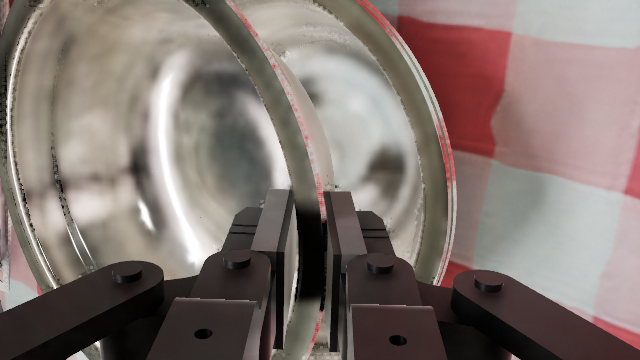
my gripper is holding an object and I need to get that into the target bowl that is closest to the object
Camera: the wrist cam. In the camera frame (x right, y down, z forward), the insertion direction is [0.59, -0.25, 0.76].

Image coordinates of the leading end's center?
(236, 162)

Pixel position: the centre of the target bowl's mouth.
(259, 175)

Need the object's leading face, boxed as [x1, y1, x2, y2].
[162, 49, 326, 266]

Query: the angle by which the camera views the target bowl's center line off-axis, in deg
44.9

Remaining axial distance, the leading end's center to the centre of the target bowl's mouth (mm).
2.2 mm

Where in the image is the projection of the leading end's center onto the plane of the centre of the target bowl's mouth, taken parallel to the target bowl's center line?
(241, 160)

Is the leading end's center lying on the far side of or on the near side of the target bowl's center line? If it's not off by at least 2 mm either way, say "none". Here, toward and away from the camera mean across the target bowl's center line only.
Far side

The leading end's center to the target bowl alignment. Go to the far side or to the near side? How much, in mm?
5.6 mm to the near side

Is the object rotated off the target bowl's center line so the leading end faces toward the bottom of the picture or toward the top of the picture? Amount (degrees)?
0.3° down
